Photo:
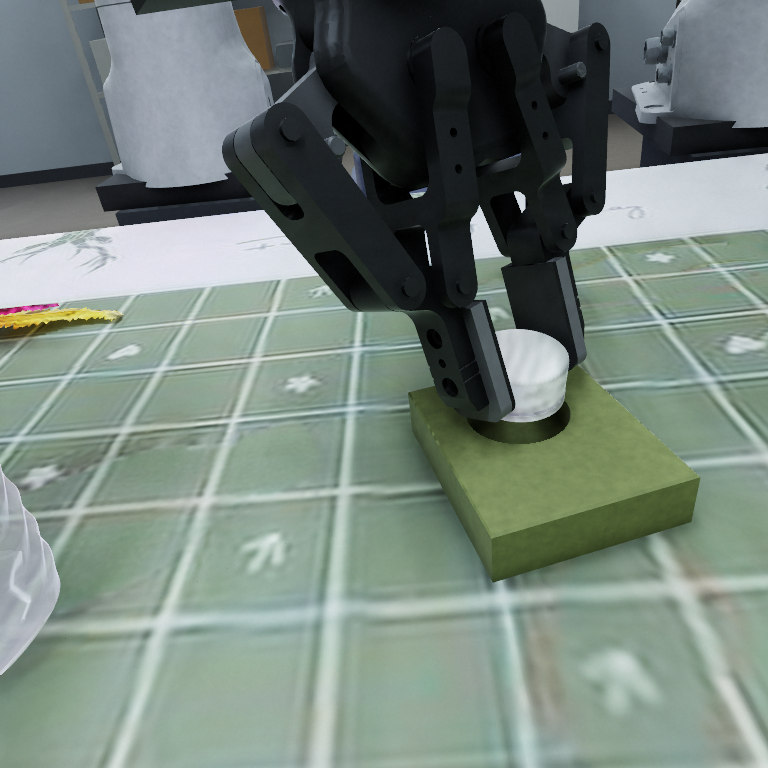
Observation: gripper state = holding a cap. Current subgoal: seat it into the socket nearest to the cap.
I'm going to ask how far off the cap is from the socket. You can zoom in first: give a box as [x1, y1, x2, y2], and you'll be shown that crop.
[420, 310, 620, 510]
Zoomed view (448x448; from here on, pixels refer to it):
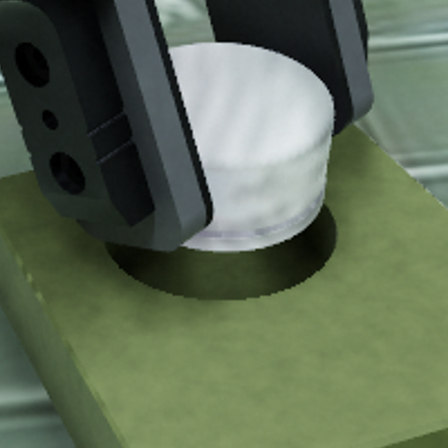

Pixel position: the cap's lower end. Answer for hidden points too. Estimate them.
(216,184)

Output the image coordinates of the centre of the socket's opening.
(217,228)

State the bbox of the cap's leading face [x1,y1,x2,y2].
[111, 124, 323, 252]

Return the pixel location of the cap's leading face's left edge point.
(111,179)

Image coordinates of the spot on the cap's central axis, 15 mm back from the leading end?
(222,102)

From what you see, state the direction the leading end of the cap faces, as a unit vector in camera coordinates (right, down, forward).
[0.06, 0.80, 0.60]

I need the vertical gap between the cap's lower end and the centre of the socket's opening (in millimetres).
8 mm

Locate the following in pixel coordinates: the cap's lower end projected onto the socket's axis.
(217,184)

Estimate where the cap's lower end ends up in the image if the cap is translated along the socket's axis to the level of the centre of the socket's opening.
(216,228)

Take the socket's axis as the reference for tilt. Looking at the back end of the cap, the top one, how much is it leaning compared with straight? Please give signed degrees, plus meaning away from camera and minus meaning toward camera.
-4°

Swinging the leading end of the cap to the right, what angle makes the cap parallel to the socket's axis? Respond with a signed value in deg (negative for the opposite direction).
4

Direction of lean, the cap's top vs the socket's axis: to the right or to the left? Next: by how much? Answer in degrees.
Right, 4°
